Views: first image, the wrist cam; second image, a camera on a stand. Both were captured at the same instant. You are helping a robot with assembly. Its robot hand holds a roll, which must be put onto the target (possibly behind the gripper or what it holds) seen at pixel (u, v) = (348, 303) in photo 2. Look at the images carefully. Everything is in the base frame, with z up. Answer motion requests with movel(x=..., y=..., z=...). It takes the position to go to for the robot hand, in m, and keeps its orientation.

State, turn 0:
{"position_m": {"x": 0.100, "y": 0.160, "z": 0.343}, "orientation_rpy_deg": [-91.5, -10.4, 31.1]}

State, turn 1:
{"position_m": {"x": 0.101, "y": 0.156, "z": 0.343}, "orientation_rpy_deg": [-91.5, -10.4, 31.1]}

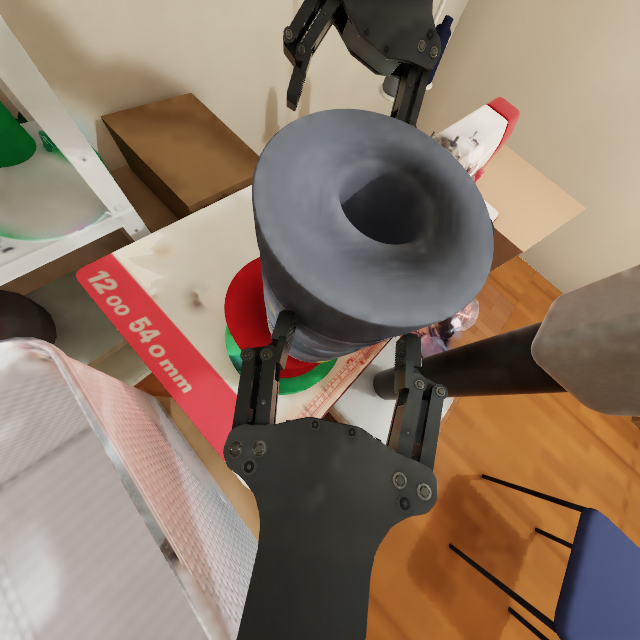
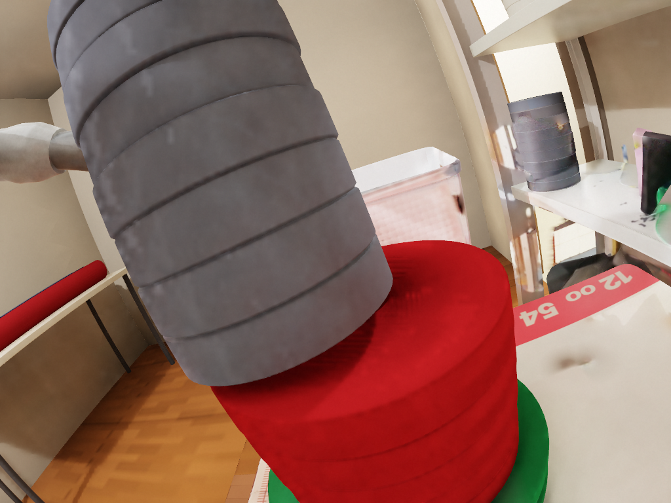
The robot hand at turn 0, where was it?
{"x": 0.100, "y": 0.160, "z": 0.343}
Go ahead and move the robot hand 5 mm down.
movel(x=0.101, y=0.156, z=0.338)
